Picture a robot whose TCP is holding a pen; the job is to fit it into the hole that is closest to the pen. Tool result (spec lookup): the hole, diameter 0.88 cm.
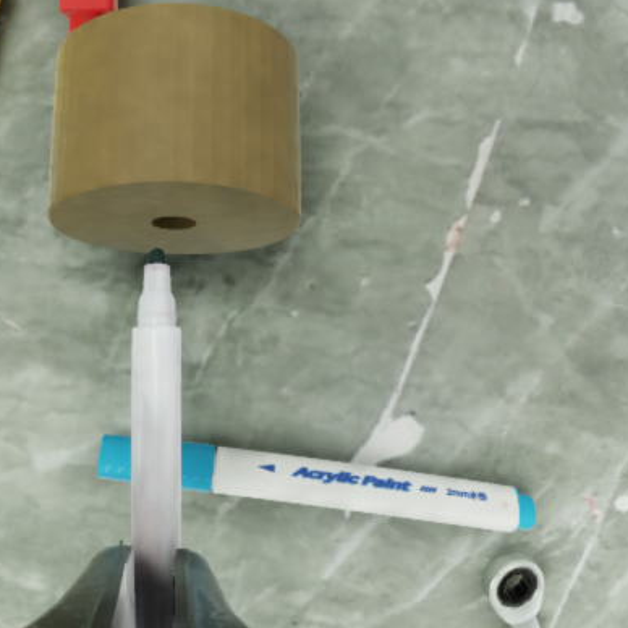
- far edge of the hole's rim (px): [173, 229]
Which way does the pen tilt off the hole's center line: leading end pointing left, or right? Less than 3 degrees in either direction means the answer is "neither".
neither
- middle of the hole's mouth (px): [173, 223]
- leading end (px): [157, 248]
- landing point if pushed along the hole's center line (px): [157, 219]
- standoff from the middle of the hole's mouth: 5.9 mm
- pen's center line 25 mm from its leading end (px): [156, 377]
